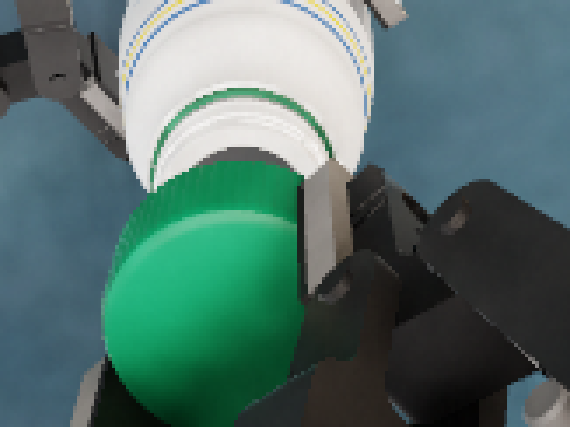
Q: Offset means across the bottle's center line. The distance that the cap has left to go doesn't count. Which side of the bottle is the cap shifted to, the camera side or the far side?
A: The camera side, 7 mm.

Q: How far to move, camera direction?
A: 7 mm away from the camera.

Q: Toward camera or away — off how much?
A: 7 mm toward the camera.
